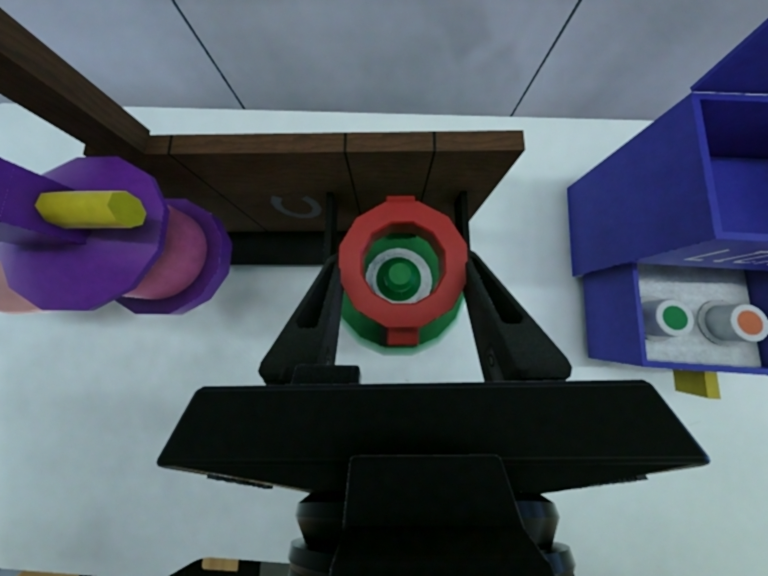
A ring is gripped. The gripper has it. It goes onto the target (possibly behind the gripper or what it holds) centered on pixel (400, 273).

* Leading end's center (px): (401, 268)
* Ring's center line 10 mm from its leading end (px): (402, 263)
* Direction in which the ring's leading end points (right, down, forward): [0.02, 0.14, 0.99]
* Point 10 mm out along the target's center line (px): (400, 269)
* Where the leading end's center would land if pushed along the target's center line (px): (399, 276)
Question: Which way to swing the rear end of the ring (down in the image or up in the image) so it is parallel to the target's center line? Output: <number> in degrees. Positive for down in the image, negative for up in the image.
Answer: -1.1
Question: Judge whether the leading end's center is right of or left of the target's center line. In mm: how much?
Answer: Left, 0.5 mm
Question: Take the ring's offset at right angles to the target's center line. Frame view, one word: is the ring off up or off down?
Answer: down
